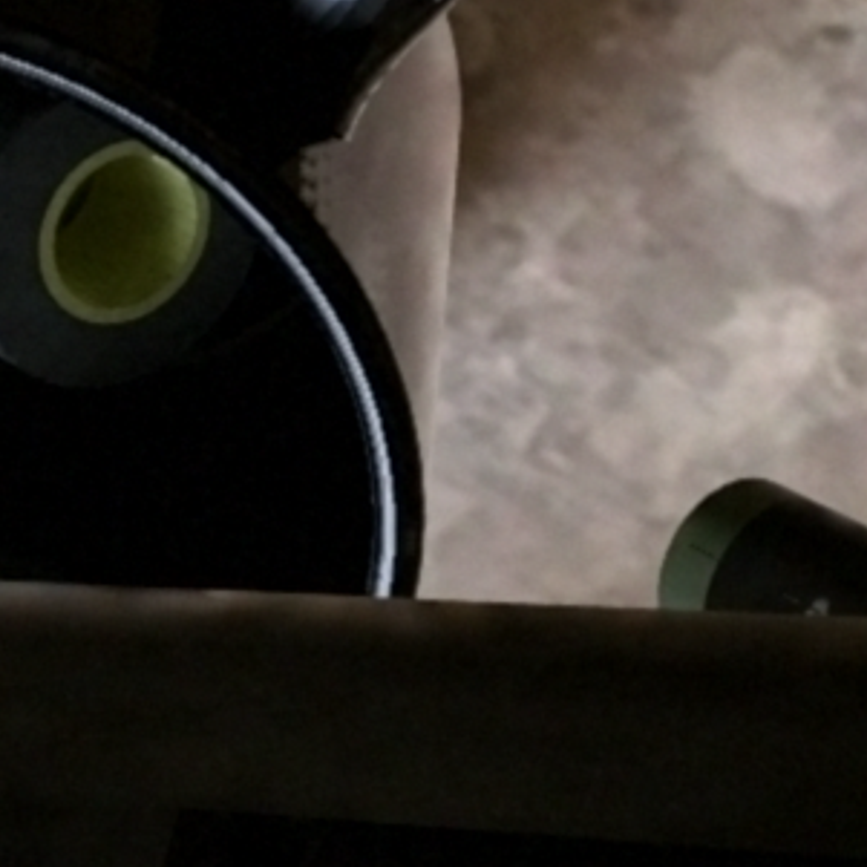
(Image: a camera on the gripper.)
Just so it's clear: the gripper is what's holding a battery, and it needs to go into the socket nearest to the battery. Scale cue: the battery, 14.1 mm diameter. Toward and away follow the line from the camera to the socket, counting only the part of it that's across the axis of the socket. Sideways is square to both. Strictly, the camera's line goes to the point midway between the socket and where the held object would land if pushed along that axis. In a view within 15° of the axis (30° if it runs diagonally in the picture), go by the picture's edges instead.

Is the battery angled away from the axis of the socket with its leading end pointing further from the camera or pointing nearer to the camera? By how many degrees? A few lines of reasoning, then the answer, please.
Leading end at (718, 561)
10 mm back along its center line: (810, 610)
If it were straight, that would be at (820, 618)
The difference has a component of 11.1 px nearer to the camera
At about 7.4 px/mm, that's 11.1 / 7.4 = 1.5 mm
Its rear end leans asin(1.5 / 10) = 9° that way, so its leading end points further from the camera
Answer: further, 9 degrees
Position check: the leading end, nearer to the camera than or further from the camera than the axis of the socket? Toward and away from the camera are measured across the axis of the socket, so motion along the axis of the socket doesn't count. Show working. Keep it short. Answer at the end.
Leading end at (718, 561), socket at (127, 232)
Gap along the axis ≈ 74.5 mm
Pushed straight in, it lands at (154, 246)
Its miss has a component of 30.5 px further from the camera
Scale that way ≈ 8.47 px/mm
Offset = 30.5 / 8.47 = 3.6 mm
Answer: further
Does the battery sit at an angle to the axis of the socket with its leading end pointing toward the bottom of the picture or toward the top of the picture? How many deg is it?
down, 1 degree
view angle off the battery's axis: 47 degrees
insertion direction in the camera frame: [-0.73, -0.30, 0.62]
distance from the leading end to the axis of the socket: 3.6 mm
